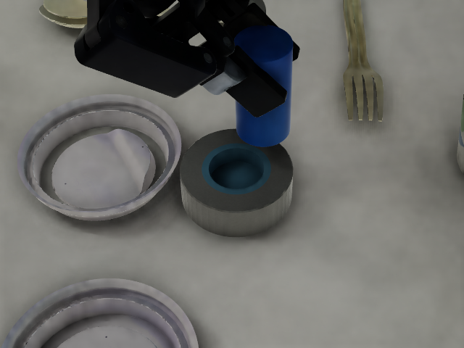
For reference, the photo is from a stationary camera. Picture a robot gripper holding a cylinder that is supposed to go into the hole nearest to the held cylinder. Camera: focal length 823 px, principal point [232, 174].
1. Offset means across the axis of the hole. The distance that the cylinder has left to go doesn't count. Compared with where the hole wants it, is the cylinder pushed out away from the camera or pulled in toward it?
Pushed out
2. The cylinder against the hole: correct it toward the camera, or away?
toward the camera
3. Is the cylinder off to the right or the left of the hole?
It's off to the right.
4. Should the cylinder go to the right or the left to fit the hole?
It should go to the left.
